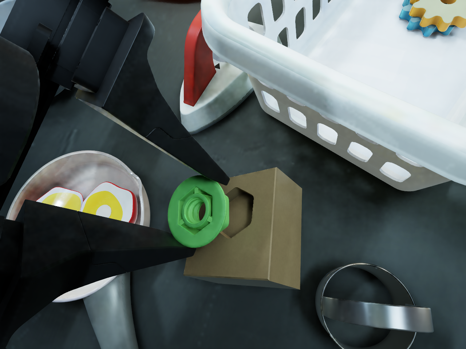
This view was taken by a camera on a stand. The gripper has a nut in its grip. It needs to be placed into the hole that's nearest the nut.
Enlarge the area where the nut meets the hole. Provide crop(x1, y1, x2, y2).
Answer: crop(180, 150, 290, 260)
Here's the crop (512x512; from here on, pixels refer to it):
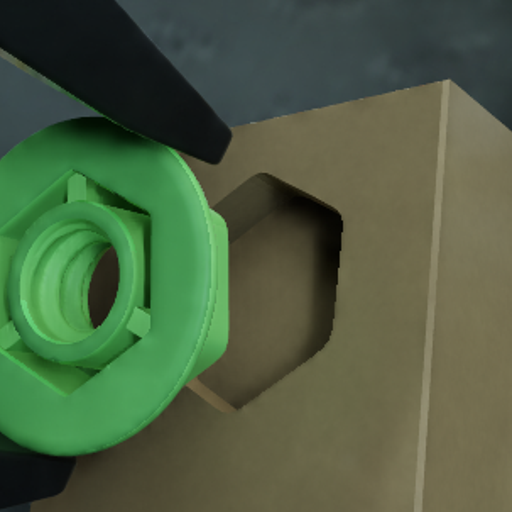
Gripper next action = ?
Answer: Swing the nut's tail end 8° toward the top of the picture and 13° to the far side, pivoting on its leading end. Shift the nut 5.9 mm toward the top of the picture and 4.6 mm to the near side. Then push it straight in.
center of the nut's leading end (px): [136, 293]
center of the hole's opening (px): [244, 287]
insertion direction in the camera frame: [0.61, 0.41, 0.68]
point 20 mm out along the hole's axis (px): [125, 225]
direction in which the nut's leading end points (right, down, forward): [0.51, 0.23, 0.83]
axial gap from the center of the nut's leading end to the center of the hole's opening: 10.3 mm
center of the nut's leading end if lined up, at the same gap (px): [186, 257]
